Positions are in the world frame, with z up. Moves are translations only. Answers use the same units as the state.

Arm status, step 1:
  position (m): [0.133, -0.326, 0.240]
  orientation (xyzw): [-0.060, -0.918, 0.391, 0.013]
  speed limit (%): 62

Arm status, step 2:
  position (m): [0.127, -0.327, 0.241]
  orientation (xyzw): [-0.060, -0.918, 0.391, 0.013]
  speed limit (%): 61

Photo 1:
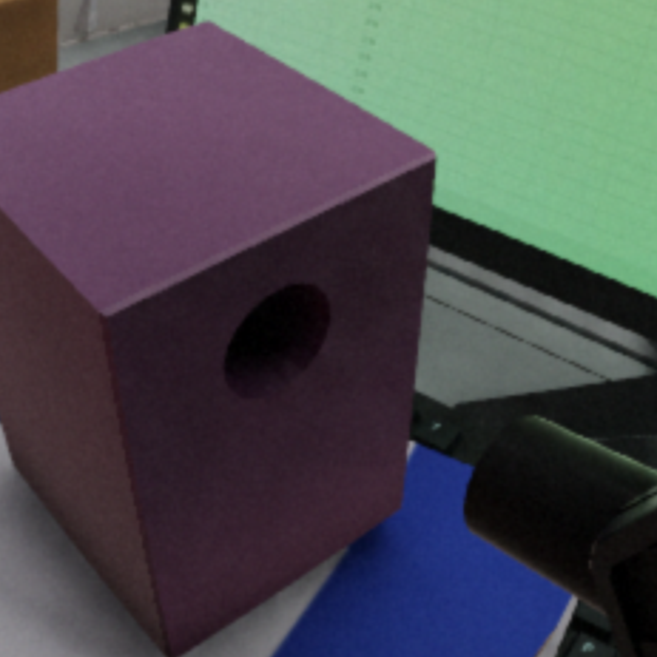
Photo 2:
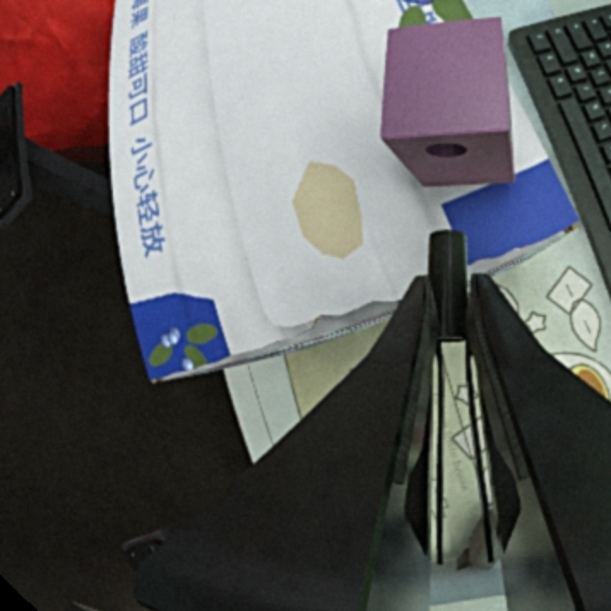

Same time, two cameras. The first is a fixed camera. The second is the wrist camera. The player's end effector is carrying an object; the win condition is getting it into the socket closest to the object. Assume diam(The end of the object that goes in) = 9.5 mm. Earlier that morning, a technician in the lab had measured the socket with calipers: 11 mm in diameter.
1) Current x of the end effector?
0.127 m
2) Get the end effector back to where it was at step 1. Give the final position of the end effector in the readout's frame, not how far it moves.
[0.133, -0.326, 0.240]
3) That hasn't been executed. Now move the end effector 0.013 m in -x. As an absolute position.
[0.114, -0.327, 0.241]
